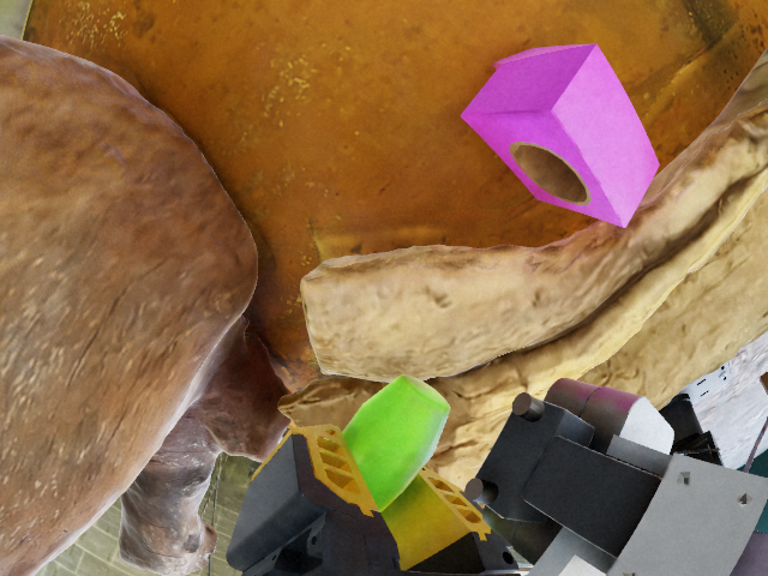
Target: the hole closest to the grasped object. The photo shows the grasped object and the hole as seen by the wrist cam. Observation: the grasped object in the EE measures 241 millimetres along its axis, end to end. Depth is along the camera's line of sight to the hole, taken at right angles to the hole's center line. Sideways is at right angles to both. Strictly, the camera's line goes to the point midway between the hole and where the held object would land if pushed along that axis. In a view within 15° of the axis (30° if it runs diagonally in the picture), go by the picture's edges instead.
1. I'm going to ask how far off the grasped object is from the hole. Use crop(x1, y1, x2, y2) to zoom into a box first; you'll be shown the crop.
crop(290, 80, 740, 530)
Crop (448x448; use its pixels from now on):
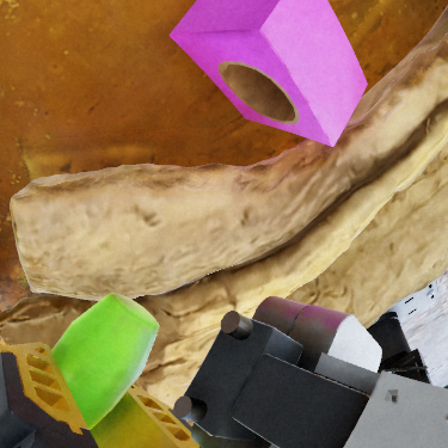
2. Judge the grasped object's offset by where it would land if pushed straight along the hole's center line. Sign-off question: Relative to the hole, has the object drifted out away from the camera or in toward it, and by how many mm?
In toward the camera, 17.4 mm
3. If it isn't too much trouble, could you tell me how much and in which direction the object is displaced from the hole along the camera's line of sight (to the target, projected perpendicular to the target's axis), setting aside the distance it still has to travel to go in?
17.4 mm toward the camera
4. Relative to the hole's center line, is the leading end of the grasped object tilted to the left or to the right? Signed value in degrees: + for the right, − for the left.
-5
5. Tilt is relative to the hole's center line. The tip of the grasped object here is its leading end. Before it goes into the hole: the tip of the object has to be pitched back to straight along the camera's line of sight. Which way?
Toward the lens
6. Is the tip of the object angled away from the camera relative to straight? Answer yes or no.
yes
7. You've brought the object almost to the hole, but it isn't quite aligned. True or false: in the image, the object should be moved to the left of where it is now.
True
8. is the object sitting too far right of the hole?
yes
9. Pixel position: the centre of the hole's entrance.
(258, 93)
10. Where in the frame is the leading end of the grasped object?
(136, 307)
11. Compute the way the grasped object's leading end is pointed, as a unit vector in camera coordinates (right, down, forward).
[0.55, -0.84, -0.03]
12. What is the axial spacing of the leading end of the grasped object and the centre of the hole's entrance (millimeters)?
104.2 mm
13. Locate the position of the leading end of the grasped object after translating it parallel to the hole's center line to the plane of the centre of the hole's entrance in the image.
(292, 98)
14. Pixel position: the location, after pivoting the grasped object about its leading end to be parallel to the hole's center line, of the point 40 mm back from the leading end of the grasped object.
(77, 371)
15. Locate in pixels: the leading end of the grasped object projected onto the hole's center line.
(119, 278)
